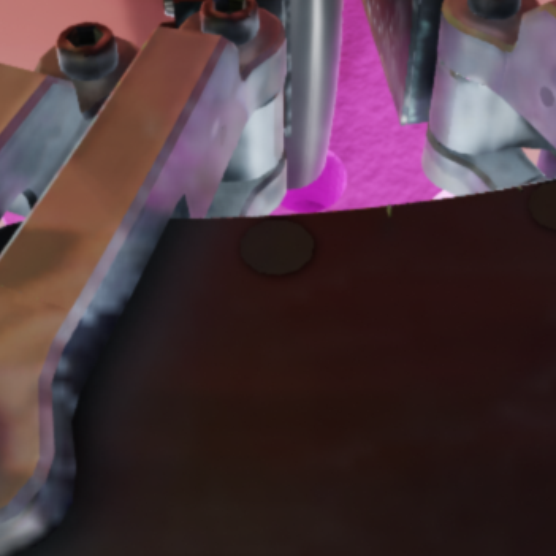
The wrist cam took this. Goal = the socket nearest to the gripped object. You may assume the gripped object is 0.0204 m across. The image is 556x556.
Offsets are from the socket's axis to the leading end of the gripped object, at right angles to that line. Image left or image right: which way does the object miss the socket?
Image left
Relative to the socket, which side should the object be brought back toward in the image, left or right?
Right
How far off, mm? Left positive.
5.0 mm
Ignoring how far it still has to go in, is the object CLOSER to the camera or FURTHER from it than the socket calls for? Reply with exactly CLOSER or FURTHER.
FURTHER
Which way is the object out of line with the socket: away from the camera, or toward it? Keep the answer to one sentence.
It is out of line away from the camera.
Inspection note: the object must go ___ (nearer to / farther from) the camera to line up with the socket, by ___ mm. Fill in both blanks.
Nearer to, 3.8 mm
